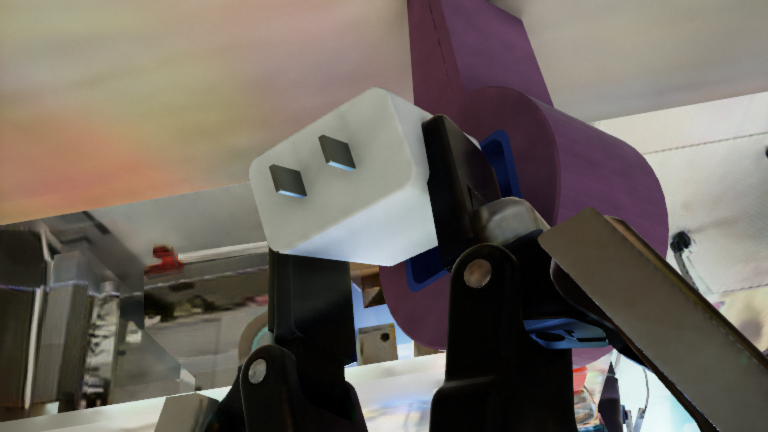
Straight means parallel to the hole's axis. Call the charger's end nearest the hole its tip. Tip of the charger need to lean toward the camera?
Yes

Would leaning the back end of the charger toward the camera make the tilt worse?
Yes
